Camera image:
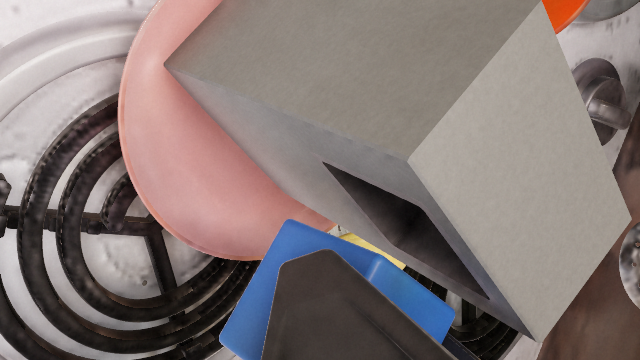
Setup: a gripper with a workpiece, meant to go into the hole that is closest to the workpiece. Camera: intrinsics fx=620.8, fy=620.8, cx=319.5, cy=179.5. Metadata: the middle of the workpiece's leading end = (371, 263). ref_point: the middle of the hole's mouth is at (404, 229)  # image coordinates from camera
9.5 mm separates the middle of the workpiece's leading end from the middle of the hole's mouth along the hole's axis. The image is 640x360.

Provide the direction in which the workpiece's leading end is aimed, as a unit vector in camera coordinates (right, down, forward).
[0.48, -0.85, 0.19]

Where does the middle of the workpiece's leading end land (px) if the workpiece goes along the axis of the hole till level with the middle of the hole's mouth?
(399, 228)

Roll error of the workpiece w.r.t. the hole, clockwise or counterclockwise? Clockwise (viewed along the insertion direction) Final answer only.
clockwise

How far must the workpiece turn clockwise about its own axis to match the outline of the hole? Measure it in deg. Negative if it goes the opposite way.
-1.7

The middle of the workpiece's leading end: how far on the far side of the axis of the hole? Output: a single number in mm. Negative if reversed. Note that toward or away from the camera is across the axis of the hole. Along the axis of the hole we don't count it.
2.4

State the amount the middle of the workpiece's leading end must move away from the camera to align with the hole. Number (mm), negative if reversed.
-2.4

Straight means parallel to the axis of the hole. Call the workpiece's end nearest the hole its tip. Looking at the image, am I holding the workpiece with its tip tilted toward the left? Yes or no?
Yes

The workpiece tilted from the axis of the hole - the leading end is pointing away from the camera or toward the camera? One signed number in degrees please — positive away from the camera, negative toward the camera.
-1.1
